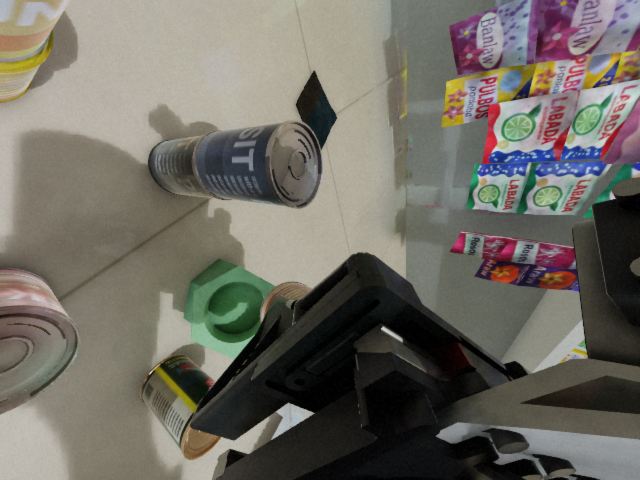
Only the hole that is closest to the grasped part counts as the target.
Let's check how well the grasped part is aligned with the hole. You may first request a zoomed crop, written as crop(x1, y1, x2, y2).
crop(160, 200, 380, 420)
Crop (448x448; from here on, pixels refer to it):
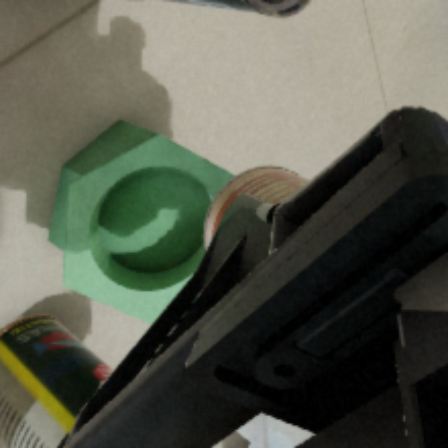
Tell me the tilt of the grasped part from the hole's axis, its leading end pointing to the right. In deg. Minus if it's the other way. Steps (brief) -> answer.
Leading end at [265, 226]
10 mm back along its center line: [271, 232]
If it were straight, that would be at [269, 231]
The difference has a component of 2.0 px to the right
At about 2.33 px/mm, that's 2.0 / 2.33 = 0.9 mm
Its rear end leans asin(0.9 / 10) = 5° that way, so its leading end points to the left
=> -5
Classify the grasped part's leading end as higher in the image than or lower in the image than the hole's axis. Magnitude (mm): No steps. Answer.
higher, 3.9 mm
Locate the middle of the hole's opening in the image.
[156, 227]
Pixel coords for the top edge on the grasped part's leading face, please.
[267, 165]
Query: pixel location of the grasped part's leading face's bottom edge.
[262, 288]
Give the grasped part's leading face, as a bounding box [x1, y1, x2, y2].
[203, 165, 320, 289]
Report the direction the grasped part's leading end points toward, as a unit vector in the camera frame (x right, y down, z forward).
[-0.41, 0.05, 0.91]
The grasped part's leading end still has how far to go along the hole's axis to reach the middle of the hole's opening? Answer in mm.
Unclear from nearly end-on: probably 29 to 55 mm. A side view would settle it.
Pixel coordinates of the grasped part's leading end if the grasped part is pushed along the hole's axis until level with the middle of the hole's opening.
[251, 213]
